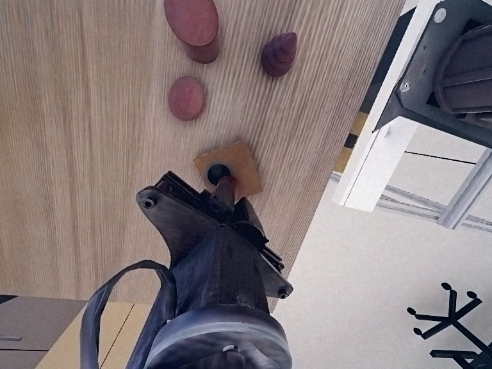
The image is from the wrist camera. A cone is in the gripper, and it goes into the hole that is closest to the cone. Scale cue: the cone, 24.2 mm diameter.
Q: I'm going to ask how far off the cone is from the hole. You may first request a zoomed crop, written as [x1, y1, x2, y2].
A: [180, 130, 290, 240]
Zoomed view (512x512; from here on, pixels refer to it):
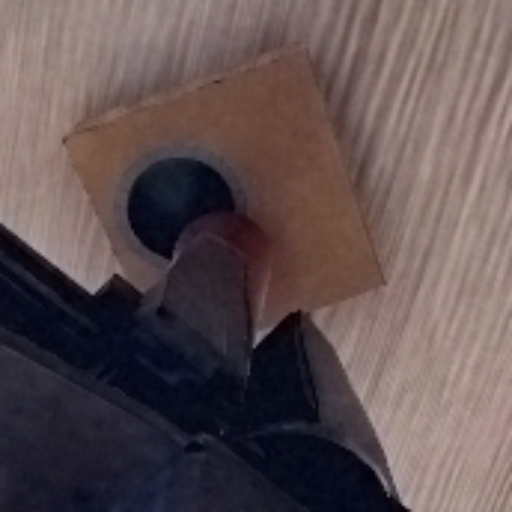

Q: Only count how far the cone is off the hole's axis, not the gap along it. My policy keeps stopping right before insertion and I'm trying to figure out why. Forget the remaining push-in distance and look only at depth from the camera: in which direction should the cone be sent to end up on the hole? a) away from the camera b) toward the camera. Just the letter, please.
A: b

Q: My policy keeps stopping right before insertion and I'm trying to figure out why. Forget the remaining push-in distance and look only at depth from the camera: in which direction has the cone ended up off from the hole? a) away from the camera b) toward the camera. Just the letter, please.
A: a

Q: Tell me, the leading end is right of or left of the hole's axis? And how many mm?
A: 11 mm right
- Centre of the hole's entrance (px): (181, 209)
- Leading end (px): (223, 258)
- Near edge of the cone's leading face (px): (227, 211)
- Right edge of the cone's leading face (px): (272, 261)
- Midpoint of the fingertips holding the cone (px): (232, 321)
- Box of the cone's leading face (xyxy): [173, 210, 272, 304]
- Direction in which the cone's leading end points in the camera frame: [-0.12, -0.31, 0.94]

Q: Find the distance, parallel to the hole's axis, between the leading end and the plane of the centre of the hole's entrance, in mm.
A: Hard to tell at this size: roughly 0 to 10 mm. A closer look would settle it.
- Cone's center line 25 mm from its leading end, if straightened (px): (223, 297)
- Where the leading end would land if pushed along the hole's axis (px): (223, 258)
